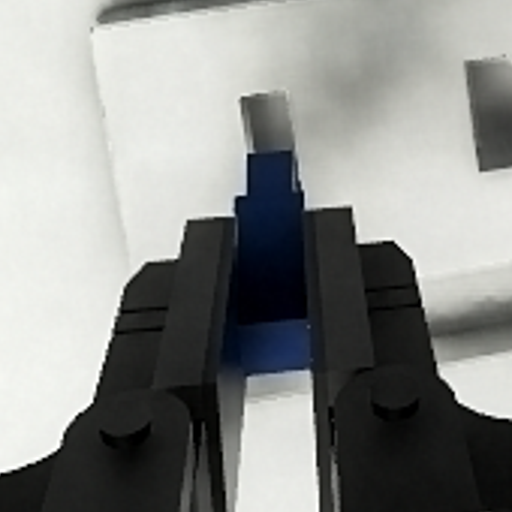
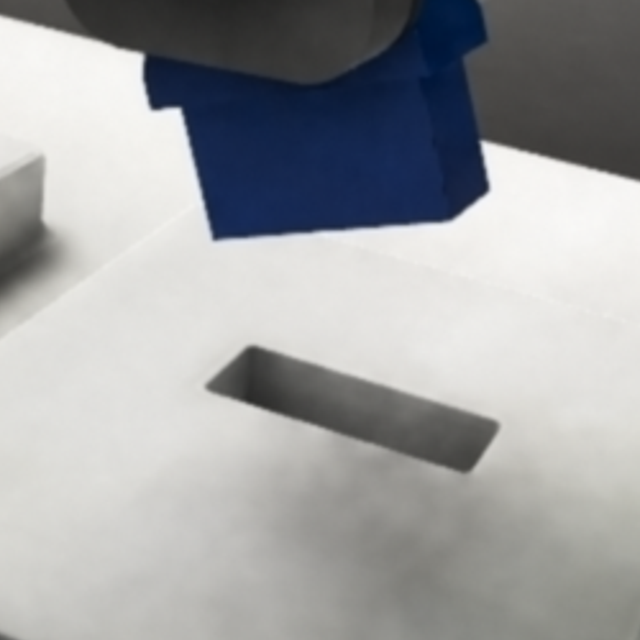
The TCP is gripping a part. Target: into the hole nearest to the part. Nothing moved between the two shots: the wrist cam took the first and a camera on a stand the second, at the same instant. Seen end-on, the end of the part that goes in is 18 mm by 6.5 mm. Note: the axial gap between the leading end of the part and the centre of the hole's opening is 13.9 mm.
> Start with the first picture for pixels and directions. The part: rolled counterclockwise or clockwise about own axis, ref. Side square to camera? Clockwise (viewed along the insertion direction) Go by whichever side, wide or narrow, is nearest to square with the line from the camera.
counterclockwise

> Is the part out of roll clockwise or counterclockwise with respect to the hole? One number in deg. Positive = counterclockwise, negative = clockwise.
-5

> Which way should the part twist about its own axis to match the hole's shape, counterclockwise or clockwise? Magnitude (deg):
counterclockwise, 5 degrees

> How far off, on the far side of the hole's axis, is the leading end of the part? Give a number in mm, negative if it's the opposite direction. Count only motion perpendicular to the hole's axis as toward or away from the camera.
1.8

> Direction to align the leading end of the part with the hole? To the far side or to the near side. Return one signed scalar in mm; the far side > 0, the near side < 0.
-1.8

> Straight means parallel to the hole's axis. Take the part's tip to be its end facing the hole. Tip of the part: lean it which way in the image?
Right

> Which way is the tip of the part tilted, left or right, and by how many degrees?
Left, 3 degrees

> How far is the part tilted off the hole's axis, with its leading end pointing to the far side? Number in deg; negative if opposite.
-21

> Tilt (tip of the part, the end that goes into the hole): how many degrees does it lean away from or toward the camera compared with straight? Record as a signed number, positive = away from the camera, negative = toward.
-21°

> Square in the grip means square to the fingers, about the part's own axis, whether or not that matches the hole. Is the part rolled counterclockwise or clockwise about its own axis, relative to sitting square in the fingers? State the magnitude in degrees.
counterclockwise, 1 degree
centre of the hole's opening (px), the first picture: (271, 152)
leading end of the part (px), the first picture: (274, 198)
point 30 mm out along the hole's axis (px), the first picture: (266, 233)
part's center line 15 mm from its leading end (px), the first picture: (274, 279)
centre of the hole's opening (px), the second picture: (354, 404)
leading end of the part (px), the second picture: (349, 215)
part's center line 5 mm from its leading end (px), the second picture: (333, 143)
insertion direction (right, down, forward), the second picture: [-0.13, 0.93, 0.34]
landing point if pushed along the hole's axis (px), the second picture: (326, 399)
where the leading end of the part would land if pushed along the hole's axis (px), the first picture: (276, 163)
